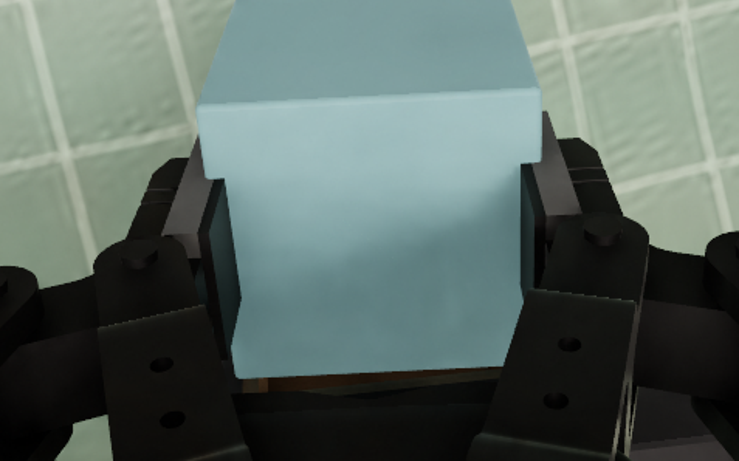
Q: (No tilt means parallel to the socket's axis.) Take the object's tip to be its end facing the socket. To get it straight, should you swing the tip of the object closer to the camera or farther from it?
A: closer
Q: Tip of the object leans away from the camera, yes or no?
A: Yes
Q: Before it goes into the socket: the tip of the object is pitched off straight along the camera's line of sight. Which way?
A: Away from the lens
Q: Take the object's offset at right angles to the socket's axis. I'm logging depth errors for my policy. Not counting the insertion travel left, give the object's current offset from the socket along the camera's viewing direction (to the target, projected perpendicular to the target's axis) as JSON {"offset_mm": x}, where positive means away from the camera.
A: {"offset_mm": -16}
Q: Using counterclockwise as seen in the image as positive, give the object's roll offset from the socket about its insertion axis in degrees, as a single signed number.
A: -7
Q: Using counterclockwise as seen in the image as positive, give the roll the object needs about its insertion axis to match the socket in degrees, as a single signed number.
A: 7
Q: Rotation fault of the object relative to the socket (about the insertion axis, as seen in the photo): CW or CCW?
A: CW
